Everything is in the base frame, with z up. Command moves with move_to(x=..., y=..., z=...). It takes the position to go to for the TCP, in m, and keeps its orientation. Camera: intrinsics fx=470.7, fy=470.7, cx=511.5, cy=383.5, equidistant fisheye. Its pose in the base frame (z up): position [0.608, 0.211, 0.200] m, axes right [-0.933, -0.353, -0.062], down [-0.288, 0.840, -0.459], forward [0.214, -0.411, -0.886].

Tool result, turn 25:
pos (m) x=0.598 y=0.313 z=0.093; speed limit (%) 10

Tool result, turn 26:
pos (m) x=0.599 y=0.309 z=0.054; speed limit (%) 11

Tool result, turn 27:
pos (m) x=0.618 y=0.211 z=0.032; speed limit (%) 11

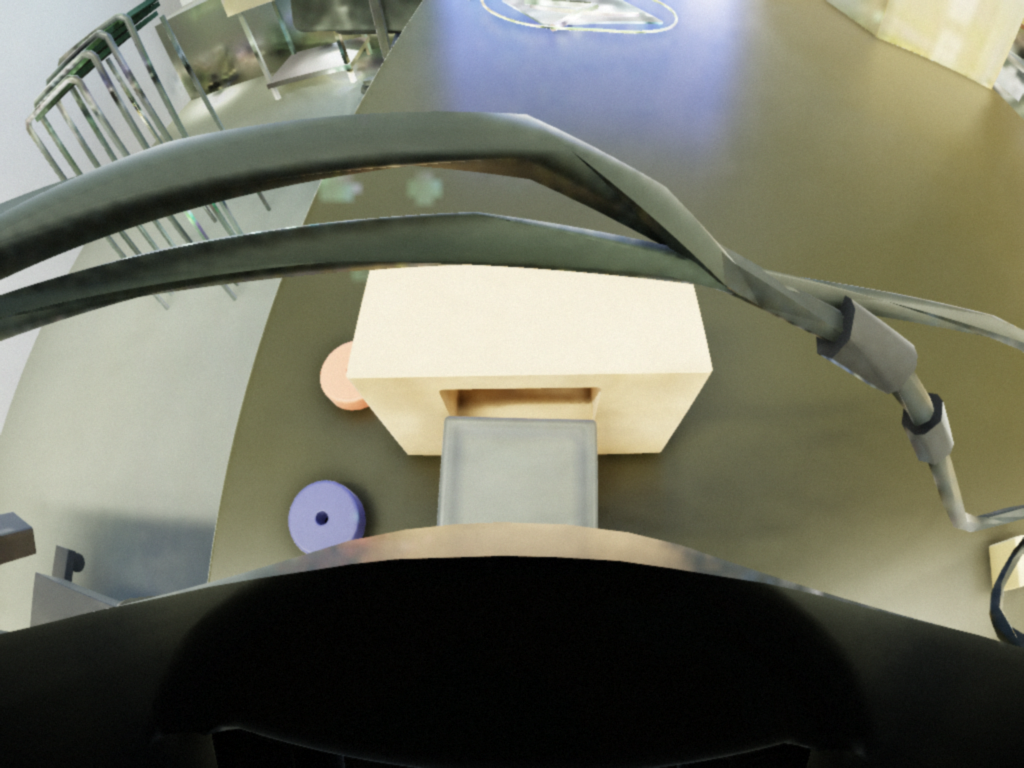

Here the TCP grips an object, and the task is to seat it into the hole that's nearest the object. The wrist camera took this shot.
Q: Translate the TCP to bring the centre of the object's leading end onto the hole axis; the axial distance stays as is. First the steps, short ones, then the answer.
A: Now at x=0.618 y=0.211 z=0.032
Move by x=-0.001 y=0.000 z=0.007
x: 0.618 - 0.001 = 0.617
y: 0.211 + 0.000 = 0.211
z: 0.032 + 0.007 = 0.039
So: move_to(x=0.617, y=0.211, z=0.039)
